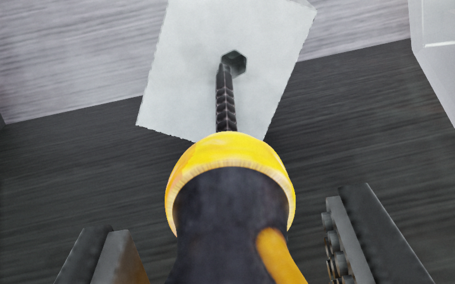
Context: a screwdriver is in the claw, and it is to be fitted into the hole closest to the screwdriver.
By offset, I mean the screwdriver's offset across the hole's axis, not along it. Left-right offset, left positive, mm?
4 mm
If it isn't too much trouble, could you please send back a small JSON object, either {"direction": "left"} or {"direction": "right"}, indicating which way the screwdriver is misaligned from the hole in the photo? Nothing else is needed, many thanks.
{"direction": "left"}
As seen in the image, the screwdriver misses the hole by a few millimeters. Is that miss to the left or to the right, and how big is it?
To the left, 4 mm
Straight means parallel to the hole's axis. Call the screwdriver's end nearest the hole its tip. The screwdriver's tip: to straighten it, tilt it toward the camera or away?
Away, by 4°.
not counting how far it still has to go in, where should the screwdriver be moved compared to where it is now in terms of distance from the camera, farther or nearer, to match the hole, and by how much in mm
farther, 7 mm
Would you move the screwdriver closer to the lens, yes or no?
No
